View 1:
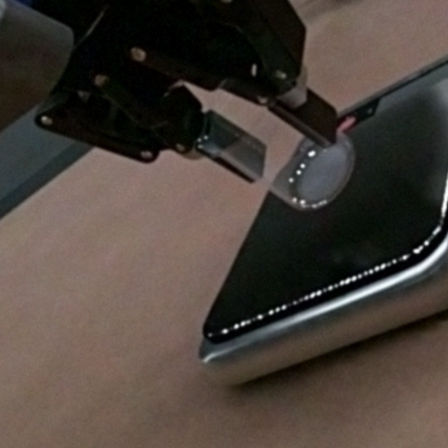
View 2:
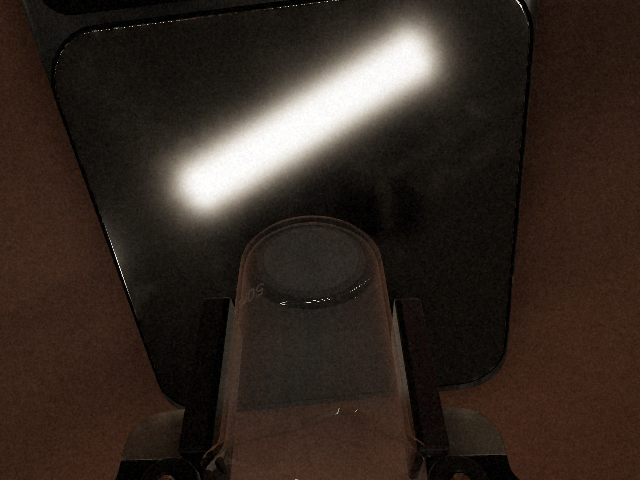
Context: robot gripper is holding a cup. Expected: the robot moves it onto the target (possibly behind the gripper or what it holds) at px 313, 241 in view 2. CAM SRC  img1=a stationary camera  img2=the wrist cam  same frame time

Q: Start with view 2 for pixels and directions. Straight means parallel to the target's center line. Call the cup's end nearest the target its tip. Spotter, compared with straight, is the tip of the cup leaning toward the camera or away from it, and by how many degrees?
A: Toward the camera, 18.5°
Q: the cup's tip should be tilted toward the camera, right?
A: no
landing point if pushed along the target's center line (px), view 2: [310, 240]
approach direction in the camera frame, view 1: [0.59, 0.77, 0.25]
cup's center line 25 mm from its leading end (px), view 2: [313, 328]
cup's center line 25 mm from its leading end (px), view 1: [290, 148]
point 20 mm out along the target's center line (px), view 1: [318, 165]
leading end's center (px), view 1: [324, 174]
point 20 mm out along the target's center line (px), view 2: [314, 271]
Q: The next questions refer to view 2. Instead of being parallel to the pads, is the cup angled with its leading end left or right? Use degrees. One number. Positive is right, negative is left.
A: -1.2
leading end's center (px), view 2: [311, 260]
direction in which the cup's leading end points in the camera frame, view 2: [-0.03, -0.71, 0.70]
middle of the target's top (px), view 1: [342, 194]
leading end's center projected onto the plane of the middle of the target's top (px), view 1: [340, 194]
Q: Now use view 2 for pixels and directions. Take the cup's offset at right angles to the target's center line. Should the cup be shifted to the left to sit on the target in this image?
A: No
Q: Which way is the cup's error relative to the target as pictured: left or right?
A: Left
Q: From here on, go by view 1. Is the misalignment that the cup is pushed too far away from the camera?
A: Yes
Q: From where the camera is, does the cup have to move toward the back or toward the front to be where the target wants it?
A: front
